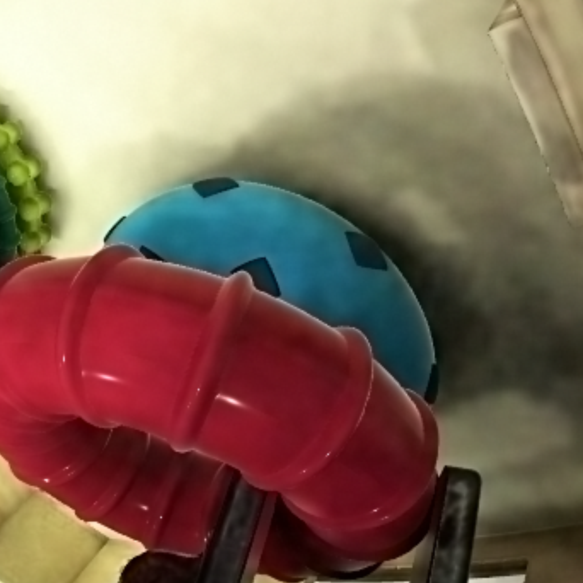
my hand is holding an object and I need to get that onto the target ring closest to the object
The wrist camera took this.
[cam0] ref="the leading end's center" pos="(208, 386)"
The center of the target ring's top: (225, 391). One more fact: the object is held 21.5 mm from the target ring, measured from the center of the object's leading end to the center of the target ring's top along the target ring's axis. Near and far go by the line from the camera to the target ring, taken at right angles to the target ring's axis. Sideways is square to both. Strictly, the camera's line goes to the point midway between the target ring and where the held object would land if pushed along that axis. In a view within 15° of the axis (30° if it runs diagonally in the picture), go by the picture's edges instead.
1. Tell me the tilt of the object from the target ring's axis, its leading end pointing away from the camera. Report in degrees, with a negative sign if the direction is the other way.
-11.2
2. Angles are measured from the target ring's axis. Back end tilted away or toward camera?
away
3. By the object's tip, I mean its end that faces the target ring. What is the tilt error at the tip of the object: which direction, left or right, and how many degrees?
Left, 14.3°
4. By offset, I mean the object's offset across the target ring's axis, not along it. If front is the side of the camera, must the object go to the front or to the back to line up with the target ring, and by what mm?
To the back, 23.8 mm.
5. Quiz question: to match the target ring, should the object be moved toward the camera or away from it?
Away from it
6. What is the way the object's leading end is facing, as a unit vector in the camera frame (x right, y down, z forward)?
[0.28, -0.63, 0.72]
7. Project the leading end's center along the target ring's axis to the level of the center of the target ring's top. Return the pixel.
(253, 328)
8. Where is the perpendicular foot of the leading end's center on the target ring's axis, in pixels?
(181, 448)
